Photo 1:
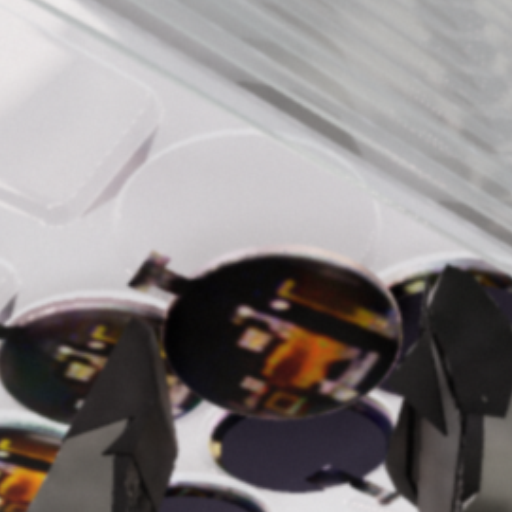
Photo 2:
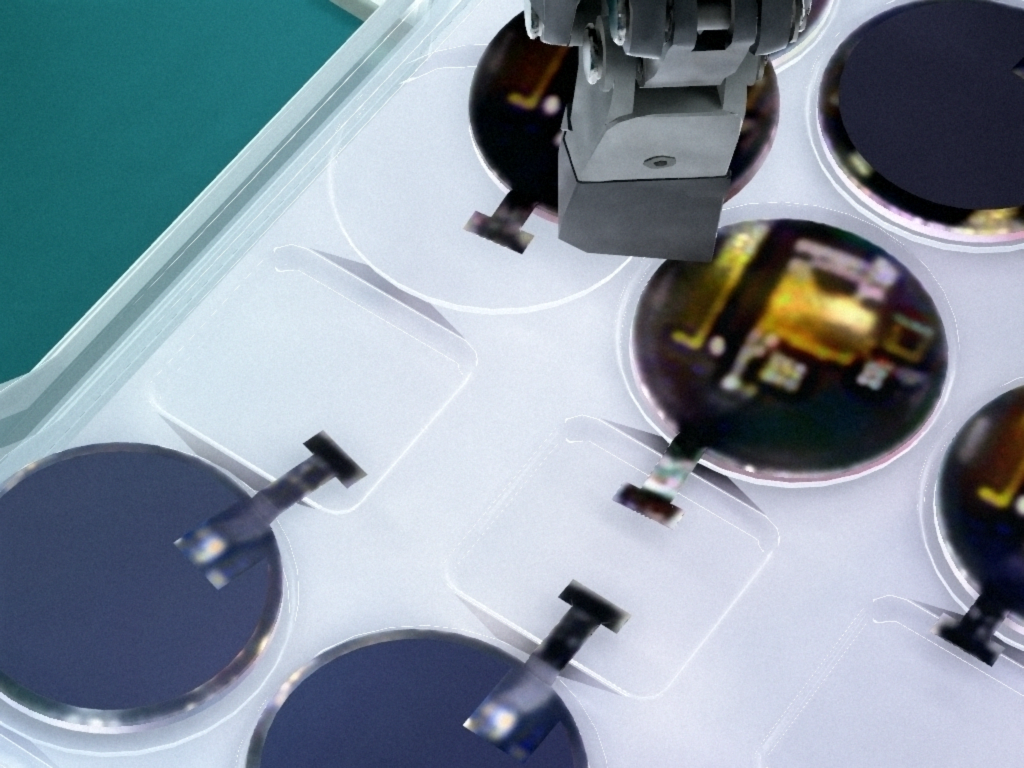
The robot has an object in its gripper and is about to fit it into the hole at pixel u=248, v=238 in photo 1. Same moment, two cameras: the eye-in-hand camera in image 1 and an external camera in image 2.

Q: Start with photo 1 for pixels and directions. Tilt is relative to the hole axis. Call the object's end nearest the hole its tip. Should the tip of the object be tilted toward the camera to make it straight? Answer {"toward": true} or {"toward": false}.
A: {"toward": true}

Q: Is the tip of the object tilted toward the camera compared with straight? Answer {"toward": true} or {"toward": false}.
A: {"toward": false}

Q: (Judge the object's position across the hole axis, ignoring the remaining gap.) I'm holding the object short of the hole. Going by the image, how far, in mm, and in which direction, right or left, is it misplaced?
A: 6.8 mm, right

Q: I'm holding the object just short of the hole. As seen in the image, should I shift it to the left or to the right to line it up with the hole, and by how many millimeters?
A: To the left, 6.8 mm

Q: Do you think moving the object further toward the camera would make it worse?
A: No
